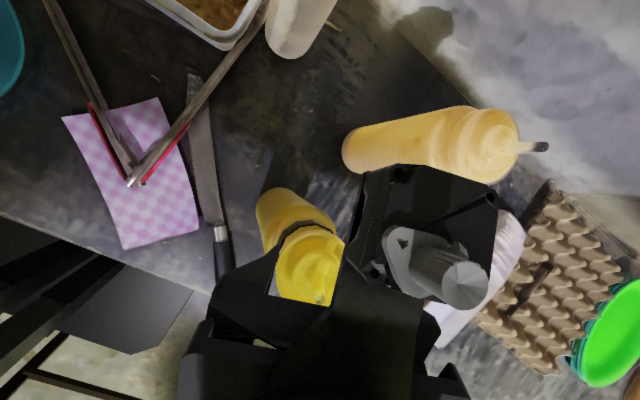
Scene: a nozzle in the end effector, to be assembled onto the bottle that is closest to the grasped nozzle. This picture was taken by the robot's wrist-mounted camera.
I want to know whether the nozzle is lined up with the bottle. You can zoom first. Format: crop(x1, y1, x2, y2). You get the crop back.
crop(260, 220, 380, 340)
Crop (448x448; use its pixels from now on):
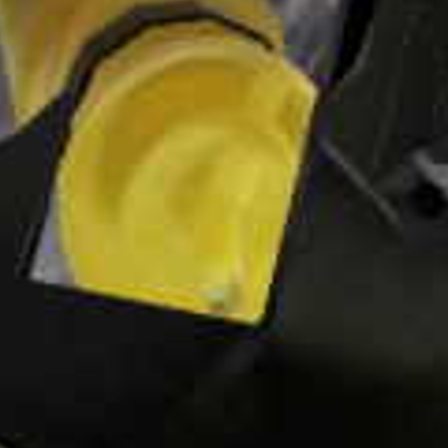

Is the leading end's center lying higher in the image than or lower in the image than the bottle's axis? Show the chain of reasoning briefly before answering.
Leading end at (201, 175), bottle at (188, 133)
Gap along the axis ≈ 8.9 mm
Pushed straight on, it lands at (190, 158)
Its miss has a component of 25.5 px toward the bottom of the picture
Scale that way ≈ 4.66 px/mm
Offset = 25.5 / 4.66 = 5.5 mm
So: lower

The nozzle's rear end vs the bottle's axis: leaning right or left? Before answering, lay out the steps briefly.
Leading end at (201, 175)
50 mm back along its center line: (225, 290)
If it were straight, that would be at (285, 305)
The difference has a component of 58.6 px left
At about 6.52 px/mm, that's 58.6 / 6.52 = 9.0 mm
Its rear end leans asin(9.0 / 50) = 10° that way, so its leading end points right
So: left

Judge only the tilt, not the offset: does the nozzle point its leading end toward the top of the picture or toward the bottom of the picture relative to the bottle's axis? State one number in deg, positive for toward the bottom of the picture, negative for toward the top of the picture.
4

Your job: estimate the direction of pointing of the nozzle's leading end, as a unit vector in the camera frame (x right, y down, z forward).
[-0.09, -0.09, 0.99]
